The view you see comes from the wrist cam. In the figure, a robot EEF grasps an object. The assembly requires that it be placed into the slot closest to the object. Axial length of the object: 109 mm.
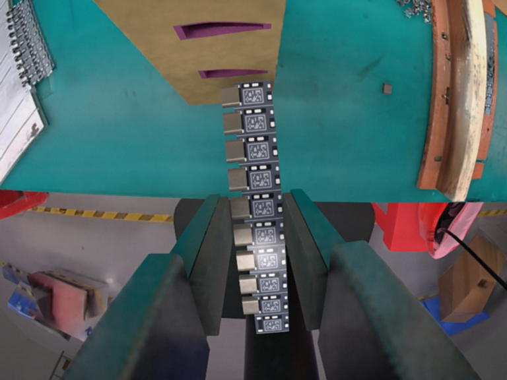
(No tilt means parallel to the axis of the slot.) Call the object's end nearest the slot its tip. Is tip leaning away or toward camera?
toward

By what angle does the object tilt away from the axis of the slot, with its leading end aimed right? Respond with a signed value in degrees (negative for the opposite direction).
-5

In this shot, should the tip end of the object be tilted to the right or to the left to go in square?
It should be tilted to the right.
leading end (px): (245, 82)
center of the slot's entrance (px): (233, 72)
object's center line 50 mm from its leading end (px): (258, 208)
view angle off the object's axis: 68 degrees
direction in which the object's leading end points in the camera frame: [-0.10, -0.99, -0.08]
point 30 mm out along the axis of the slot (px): (233, 144)
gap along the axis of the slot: 5 mm
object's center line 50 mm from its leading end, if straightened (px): (246, 210)
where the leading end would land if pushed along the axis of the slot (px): (245, 71)
